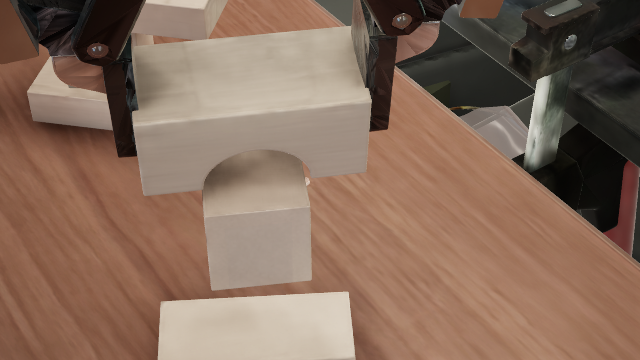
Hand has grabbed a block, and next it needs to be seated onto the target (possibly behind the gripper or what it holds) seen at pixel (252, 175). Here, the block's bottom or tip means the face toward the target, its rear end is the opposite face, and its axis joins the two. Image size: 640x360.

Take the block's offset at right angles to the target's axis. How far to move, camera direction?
4.8 mm toward the camera.
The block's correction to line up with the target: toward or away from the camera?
Toward
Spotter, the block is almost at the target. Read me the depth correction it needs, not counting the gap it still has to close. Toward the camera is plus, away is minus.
+4.8 mm
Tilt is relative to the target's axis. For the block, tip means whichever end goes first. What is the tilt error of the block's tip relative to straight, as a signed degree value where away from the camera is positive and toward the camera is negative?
+9°
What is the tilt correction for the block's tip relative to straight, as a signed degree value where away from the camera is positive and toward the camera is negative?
-9°
